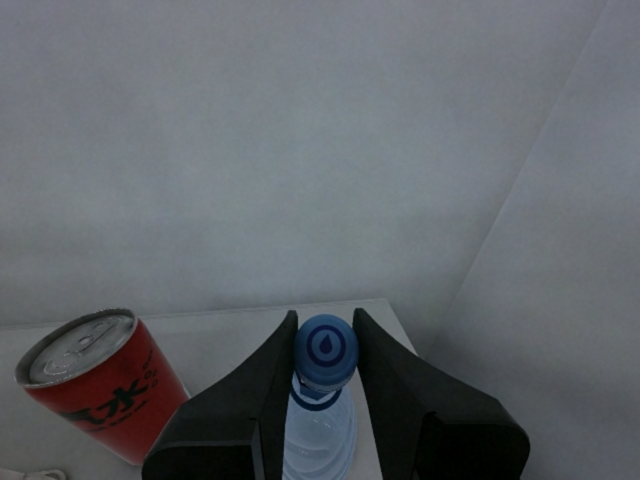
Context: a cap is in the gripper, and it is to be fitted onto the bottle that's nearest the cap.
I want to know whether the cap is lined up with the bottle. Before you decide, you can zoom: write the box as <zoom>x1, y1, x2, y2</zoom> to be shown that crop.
<zoom>290, 290, 440, 440</zoom>
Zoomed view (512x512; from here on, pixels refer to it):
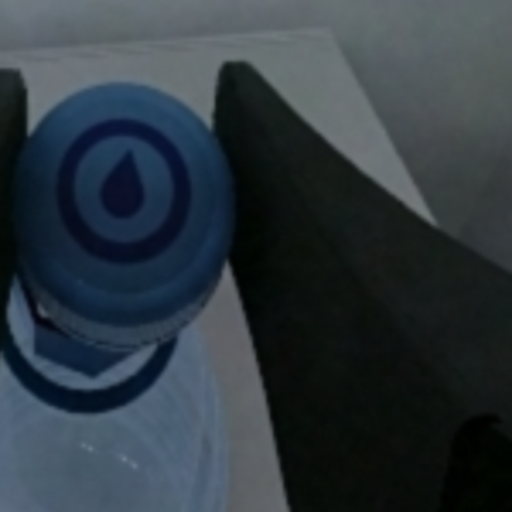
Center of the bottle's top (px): [89, 256]
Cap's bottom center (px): [120, 219]
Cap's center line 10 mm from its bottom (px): [122, 194]
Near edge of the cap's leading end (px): [116, 351]
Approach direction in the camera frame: [-0.03, 0.87, 0.49]
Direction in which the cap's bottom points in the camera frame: [-0.01, 0.73, 0.68]
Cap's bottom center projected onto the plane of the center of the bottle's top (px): [116, 277]
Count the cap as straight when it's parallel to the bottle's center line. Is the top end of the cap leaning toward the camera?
Yes
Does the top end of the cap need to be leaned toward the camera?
No
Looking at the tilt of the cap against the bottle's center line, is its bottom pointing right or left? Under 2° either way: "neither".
neither
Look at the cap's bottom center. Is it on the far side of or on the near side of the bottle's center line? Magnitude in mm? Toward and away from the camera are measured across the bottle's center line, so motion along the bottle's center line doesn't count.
2.9 mm to the near side
